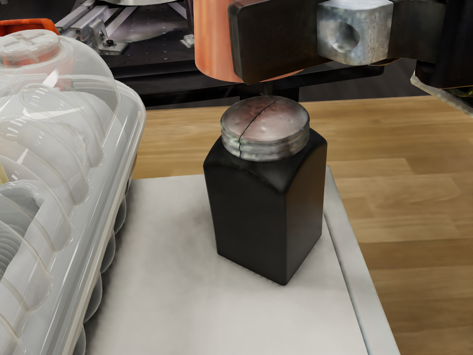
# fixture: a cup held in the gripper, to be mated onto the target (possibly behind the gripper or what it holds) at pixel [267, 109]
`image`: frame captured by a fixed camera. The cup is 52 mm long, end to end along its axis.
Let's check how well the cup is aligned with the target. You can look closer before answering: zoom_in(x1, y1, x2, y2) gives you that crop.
zoom_in(160, 0, 360, 200)
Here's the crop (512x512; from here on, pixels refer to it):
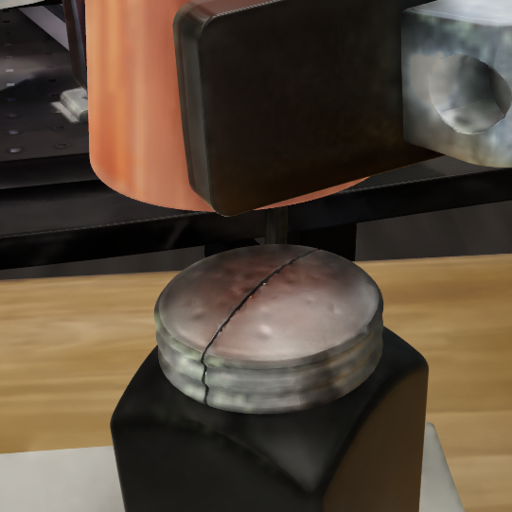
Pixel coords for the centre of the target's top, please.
(275, 279)
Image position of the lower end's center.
(244, 144)
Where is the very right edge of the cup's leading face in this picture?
(403, 137)
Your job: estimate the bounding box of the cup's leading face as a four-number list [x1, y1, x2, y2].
[90, 86, 400, 216]
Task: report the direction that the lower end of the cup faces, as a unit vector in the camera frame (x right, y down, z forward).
[0.07, 0.78, 0.63]
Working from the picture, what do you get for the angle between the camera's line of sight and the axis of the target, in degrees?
60°
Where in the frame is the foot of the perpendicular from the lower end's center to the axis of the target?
(275, 168)
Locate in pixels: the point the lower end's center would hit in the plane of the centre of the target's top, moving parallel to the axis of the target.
(247, 253)
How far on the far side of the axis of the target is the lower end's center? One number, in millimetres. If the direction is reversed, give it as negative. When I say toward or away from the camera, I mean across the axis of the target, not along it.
7.6
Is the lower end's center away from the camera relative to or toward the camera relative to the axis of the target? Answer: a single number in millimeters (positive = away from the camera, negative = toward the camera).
7.6
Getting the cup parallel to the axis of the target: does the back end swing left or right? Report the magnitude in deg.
right, 1°
